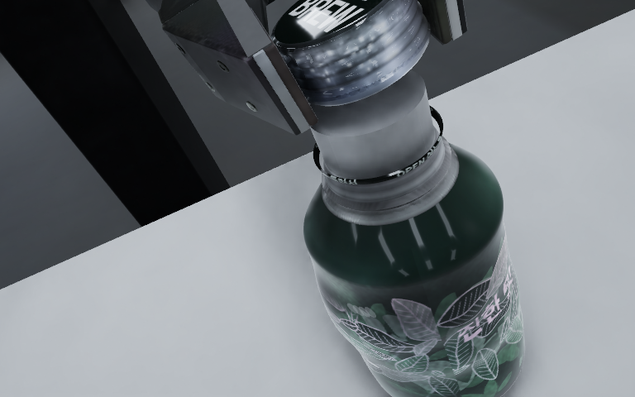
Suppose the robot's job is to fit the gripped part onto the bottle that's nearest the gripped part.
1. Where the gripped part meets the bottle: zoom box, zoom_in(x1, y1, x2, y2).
zoom_in(250, 0, 480, 230)
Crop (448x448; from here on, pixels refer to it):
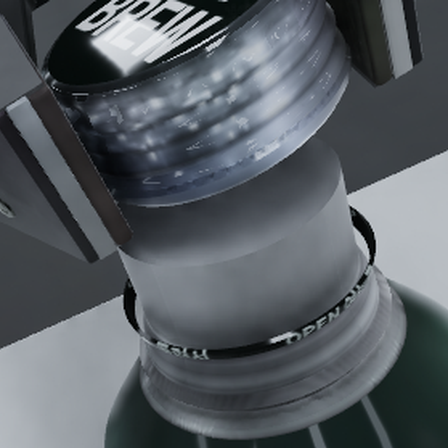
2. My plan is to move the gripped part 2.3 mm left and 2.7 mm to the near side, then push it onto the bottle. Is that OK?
No. Tilt the gripped part's upper end 8° right, pivoting on its lower end. Then make that move, and guide it straight on.
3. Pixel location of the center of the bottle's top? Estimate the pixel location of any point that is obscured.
(222, 193)
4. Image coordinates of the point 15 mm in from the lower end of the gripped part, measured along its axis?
(174, 24)
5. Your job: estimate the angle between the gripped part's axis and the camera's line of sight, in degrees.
64°
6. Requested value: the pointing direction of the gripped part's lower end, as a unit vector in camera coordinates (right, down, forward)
[0.44, 0.66, 0.61]
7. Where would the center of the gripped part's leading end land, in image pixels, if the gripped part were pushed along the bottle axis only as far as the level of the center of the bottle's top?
(234, 179)
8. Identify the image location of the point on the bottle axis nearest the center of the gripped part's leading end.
(205, 136)
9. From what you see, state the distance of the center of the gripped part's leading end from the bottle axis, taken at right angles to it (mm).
3.6 mm
